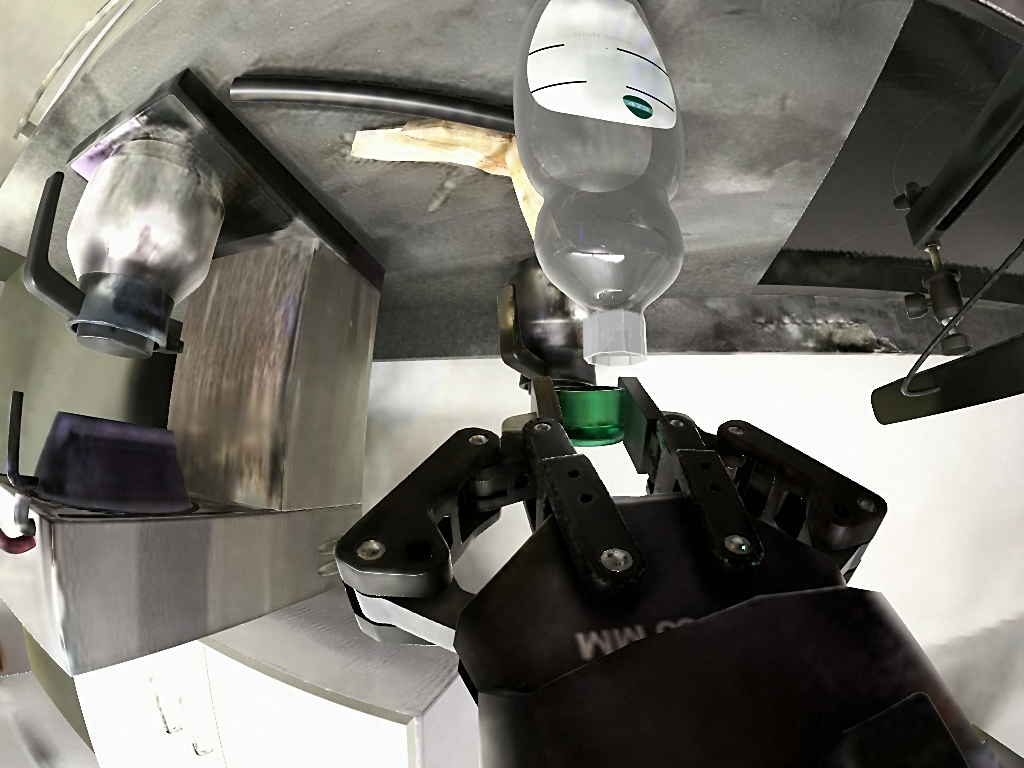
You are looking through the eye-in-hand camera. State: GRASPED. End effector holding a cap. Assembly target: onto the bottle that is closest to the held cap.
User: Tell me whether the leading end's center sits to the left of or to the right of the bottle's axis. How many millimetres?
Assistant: left, 11 mm
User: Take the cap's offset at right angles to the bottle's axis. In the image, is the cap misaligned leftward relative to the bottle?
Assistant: Yes
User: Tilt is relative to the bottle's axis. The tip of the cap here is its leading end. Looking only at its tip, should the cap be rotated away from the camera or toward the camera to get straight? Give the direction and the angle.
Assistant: Away from the camera, 14°
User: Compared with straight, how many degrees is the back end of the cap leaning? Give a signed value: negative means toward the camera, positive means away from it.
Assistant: +14°
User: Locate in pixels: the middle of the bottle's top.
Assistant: (615, 359)
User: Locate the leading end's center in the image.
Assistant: (586, 388)
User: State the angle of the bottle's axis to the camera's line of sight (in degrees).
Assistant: 76°
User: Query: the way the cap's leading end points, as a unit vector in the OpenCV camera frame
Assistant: [-0.02, -1.00, -0.05]
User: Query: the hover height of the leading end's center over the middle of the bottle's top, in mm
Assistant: 11 mm
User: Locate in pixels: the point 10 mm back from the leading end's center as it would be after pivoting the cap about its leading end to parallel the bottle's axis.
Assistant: (585, 414)
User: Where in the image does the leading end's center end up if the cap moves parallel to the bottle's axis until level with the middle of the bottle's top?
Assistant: (586, 359)
